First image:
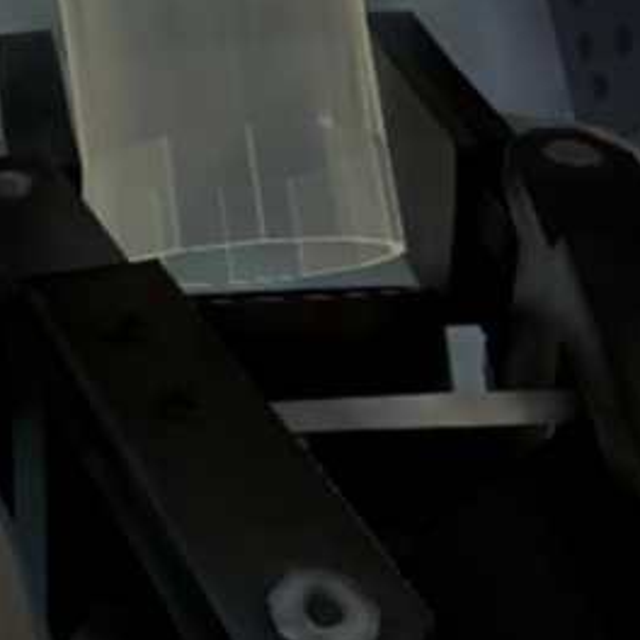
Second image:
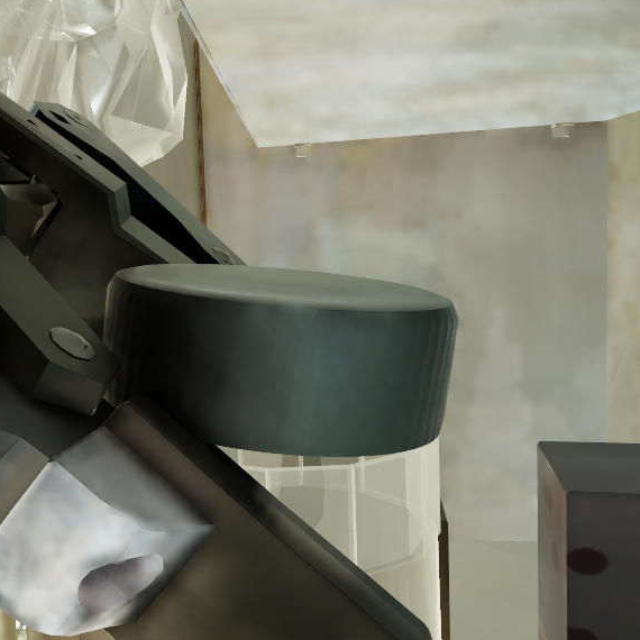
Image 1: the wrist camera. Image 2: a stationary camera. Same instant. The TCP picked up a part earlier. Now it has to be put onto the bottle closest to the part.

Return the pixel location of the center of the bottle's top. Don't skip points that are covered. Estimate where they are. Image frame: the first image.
[246, 265]
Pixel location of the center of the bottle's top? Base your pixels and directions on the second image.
[285, 430]
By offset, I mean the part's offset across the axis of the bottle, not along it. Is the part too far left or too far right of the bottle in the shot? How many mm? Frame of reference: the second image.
Left, 2 mm
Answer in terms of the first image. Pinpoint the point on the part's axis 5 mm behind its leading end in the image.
[250, 340]
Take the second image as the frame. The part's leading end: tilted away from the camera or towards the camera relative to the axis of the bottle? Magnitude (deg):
Away, 2.3°
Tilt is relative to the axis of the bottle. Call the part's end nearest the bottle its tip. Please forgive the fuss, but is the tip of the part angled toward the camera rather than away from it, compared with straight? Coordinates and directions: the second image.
No
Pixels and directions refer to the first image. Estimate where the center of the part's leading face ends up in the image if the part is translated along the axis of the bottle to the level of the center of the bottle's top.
[242, 262]
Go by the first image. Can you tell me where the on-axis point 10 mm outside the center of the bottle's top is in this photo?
[258, 356]
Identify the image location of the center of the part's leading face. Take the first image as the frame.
[246, 293]
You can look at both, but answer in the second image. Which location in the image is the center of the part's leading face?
[264, 404]
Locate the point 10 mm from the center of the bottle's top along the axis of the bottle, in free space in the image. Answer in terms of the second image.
[282, 350]
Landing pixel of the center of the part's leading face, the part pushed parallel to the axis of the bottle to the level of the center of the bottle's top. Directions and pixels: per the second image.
[265, 431]
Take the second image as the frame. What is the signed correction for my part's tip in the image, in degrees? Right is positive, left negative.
7.5°
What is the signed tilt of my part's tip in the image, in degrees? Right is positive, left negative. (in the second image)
-7.5°
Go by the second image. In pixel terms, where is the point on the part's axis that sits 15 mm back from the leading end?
[276, 284]
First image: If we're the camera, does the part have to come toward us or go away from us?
away from us
